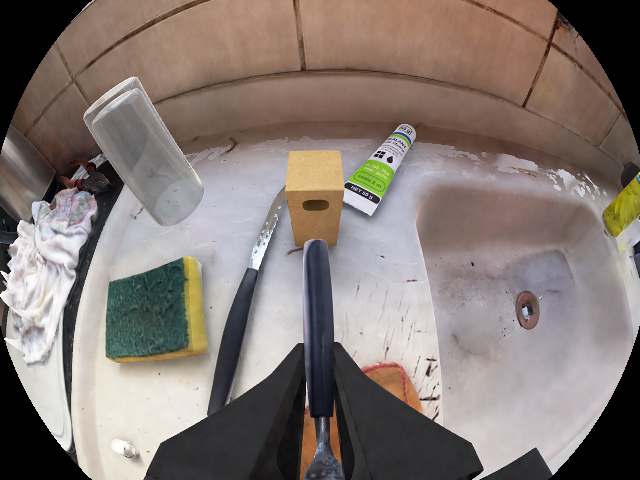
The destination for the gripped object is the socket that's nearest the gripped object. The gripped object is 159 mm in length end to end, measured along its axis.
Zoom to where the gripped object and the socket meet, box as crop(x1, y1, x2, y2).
crop(230, 140, 410, 320)
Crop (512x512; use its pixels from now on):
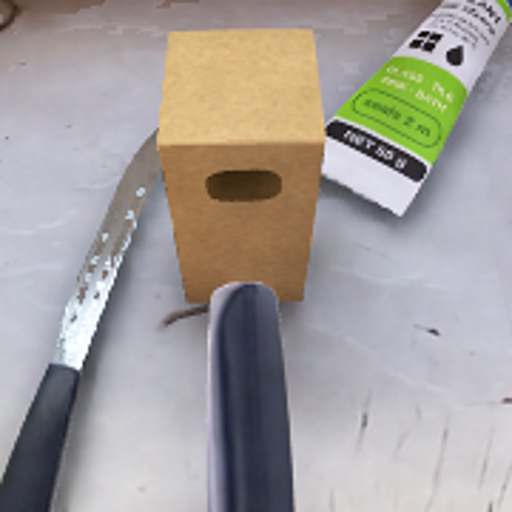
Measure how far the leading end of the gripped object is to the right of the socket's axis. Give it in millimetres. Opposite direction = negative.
-0.3
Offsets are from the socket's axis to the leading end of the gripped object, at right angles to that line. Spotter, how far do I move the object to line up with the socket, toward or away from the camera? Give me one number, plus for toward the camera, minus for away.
-1.9 mm
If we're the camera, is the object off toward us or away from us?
toward us
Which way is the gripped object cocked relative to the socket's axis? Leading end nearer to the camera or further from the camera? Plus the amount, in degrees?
Further, 1°
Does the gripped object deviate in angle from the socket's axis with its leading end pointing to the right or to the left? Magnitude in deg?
Left, 1°
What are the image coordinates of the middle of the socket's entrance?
(243, 186)
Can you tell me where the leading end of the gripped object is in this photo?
(243, 286)
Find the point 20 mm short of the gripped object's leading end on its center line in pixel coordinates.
(246, 387)
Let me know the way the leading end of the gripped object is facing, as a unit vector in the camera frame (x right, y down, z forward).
[-0.03, -0.87, 0.49]
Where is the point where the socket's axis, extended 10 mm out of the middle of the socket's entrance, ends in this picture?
(244, 225)
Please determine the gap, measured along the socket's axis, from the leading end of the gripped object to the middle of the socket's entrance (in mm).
25.0 mm
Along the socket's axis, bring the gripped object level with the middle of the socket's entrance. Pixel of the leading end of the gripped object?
(242, 180)
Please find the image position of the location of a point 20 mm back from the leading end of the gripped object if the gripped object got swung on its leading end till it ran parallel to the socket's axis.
(244, 387)
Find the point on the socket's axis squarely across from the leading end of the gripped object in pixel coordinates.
(245, 291)
